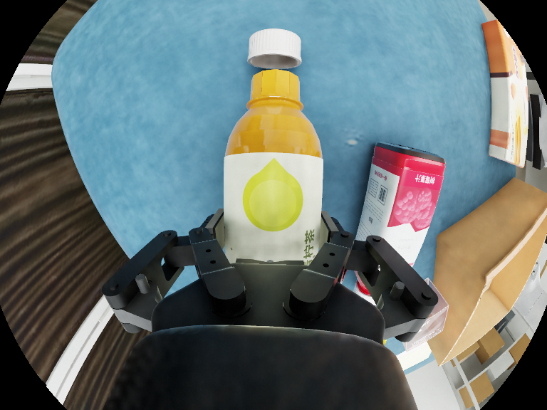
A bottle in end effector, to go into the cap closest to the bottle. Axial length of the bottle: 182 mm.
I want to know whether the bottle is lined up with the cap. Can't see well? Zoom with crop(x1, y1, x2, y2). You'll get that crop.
crop(130, 0, 410, 280)
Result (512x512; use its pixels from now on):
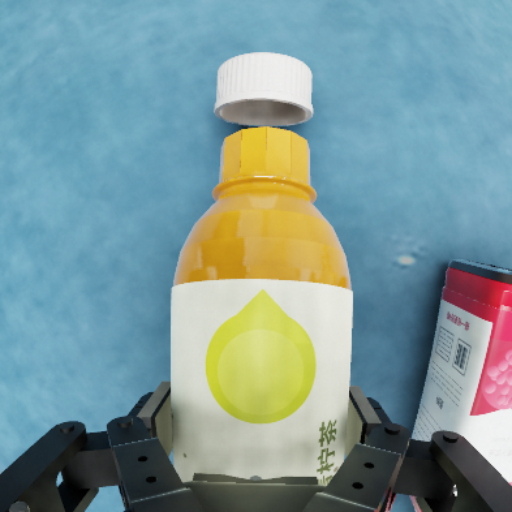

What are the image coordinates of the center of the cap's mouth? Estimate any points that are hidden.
(263, 114)

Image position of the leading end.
(265, 148)

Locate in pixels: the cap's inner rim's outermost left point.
(219, 114)

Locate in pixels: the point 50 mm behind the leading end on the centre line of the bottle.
(263, 266)

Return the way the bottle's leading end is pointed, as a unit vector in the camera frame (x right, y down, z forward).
[0.02, -0.99, -0.13]

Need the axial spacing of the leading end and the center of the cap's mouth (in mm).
18 mm

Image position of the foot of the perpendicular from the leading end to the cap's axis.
(262, 151)

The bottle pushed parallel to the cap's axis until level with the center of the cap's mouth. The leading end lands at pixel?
(266, 109)

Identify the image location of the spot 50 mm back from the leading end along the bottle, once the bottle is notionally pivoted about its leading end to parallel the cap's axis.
(262, 267)

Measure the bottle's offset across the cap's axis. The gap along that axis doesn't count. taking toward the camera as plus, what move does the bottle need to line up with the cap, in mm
-7 mm

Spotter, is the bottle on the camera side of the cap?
Yes

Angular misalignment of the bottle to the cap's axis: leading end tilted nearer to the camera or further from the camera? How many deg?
further, 15°
